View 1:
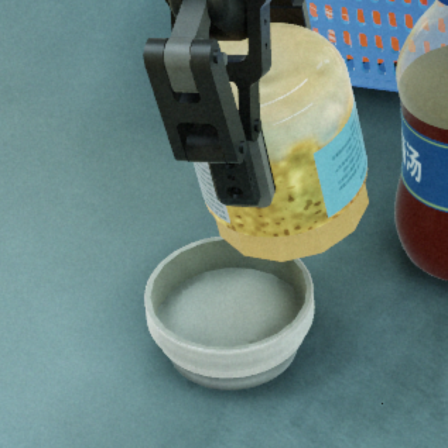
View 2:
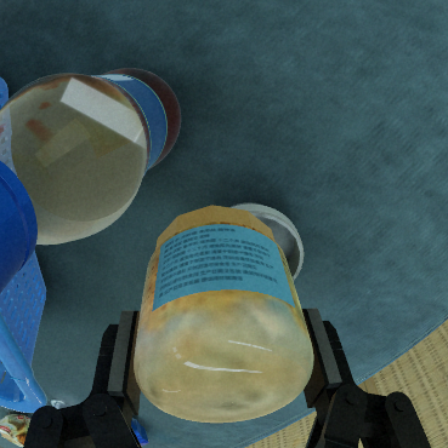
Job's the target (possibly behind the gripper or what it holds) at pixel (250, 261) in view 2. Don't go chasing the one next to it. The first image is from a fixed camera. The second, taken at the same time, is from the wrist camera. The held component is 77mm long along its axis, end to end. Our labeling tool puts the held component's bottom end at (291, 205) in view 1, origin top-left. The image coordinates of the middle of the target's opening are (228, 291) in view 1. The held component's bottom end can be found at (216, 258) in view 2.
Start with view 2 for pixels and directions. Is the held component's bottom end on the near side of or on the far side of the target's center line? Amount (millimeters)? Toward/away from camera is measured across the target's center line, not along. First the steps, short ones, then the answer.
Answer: View 2: leading end at (216, 258), target at (250, 261)
View 1: leading end at (291, 205), target at (228, 291)
Let g be the gap along the axis, d the offset away from view 2's camera, and s the offset to the right in view 2
s ≈ -19.3 mm
In view 2 it looks -3.4 mm out along the axis: 0.57 g + 0.82 d + 0.07 s = -3.4
In view 1 it looks 28.4 mm across the axis (right is positive): -0.98 d - 0.19 s = 28.4
Solving: g = 32.7 mm, d = -25.2 mm
Answer: Near side, 25.2 mm
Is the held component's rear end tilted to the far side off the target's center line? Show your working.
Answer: Leading end at (216, 258)
50 mm back along its center line: (222, 341)
If it were straight, that would be at (213, 331)
The difference has a component of 10.6 px to the far side
At about 1.69 px/mm, that's 10.6 / 1.69 = 6.3 mm
Its rear end leans asin(6.3 / 50) = 7° that way, so its leading end points to the near side
Answer: Yes
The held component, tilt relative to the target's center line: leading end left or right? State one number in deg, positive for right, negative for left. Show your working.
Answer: Leading end at (216, 258)
50 mm back along its center line: (222, 341)
If it were straight, that would be at (213, 331)
The difference has a component of 7.2 px right
At about 2.57 px/mm, that's 7.2 / 2.57 = 2.8 mm
Its rear end leans asin(2.8 / 50) = 3° that way, so its leading end points left
Answer: -3
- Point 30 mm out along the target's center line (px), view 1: (224, 238)
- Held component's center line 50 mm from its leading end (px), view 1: (269, 116)
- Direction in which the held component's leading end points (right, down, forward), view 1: [0.26, 0.67, 0.69]
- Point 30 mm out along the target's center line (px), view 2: (254, 291)
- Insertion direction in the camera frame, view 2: [-0.01, -0.59, 0.81]
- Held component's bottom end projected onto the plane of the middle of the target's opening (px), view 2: (217, 228)
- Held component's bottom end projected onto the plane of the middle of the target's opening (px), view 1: (294, 262)
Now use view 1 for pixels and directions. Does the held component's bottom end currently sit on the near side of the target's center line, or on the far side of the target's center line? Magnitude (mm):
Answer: Far side, 14.6 mm
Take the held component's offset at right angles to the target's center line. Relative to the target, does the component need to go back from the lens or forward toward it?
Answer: Forward toward the lens, 14.6 mm.
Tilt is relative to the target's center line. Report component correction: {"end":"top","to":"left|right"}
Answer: {"end":"top","to":"right"}
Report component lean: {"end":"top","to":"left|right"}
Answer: {"end":"top","to":"left"}
